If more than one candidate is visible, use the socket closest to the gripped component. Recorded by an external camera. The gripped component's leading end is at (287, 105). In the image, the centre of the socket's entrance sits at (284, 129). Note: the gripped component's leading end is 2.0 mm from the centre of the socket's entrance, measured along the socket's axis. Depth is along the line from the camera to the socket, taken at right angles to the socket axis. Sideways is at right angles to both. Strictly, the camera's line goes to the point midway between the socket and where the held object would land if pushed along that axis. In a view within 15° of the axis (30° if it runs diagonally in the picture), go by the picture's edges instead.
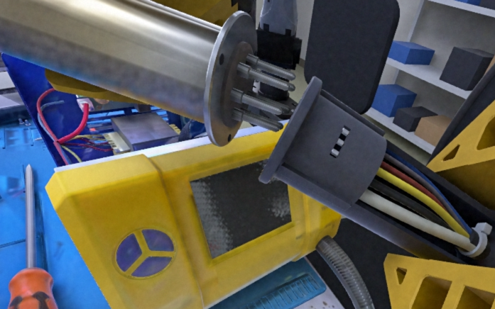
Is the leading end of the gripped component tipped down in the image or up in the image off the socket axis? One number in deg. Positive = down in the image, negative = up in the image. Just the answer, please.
-12
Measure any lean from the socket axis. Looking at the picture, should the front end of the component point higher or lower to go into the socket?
lower
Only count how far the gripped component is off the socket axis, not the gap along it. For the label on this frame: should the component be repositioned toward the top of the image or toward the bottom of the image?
Bottom
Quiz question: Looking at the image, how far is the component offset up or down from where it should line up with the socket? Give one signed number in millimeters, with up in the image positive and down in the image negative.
+5 mm
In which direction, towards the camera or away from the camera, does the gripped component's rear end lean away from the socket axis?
away
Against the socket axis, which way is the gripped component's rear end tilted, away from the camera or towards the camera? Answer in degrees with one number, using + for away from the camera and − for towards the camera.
7
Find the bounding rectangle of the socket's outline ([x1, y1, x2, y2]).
[265, 92, 304, 165]
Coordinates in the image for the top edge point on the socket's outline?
(304, 92)
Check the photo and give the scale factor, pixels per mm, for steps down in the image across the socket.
3.9
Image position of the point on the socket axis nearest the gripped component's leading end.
(277, 125)
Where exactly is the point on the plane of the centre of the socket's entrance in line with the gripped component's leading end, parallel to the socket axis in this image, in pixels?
(295, 109)
